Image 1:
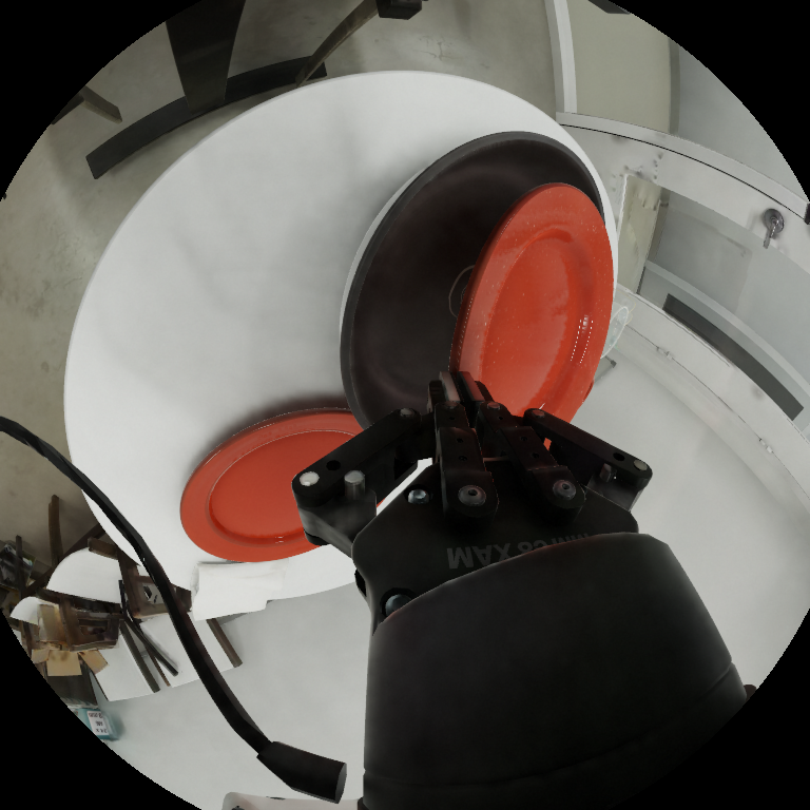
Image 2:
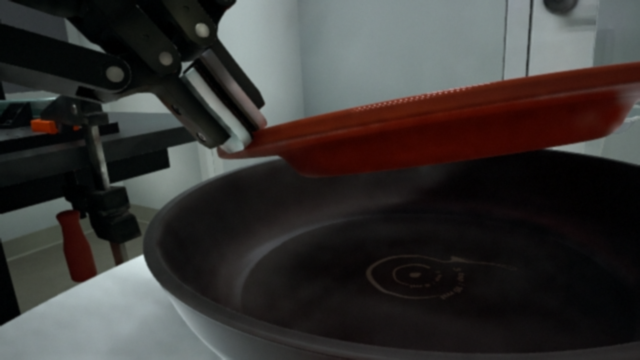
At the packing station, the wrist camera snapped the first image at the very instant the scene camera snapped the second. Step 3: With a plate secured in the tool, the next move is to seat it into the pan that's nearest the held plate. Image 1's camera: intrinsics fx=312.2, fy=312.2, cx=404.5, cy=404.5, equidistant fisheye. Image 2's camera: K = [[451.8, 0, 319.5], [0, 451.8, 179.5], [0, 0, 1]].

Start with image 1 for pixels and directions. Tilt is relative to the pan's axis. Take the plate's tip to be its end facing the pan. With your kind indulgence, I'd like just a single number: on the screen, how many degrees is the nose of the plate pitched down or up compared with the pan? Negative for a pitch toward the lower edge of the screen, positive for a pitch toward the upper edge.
-13.4°

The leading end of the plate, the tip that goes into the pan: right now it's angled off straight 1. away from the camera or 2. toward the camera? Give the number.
1

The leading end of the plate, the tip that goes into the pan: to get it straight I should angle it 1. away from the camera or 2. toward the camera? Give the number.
2

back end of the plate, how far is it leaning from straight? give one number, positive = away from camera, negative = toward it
-2.3°

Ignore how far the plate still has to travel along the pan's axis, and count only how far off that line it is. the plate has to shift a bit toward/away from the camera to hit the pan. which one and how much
toward, 15.0 mm

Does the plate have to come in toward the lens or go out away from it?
in
